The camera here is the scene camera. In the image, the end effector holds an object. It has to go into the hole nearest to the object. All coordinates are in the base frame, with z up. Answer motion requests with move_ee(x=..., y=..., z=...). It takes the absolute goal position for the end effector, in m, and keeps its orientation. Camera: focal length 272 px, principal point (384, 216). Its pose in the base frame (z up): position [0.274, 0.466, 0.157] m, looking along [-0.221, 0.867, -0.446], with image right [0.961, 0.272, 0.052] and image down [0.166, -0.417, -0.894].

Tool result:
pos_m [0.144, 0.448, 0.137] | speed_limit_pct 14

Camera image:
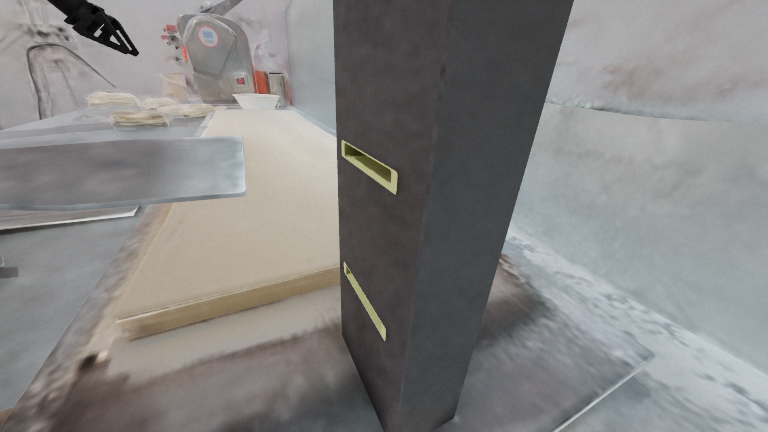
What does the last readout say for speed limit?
14%

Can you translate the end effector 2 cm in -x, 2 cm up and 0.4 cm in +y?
move_ee(x=0.124, y=0.452, z=0.157)
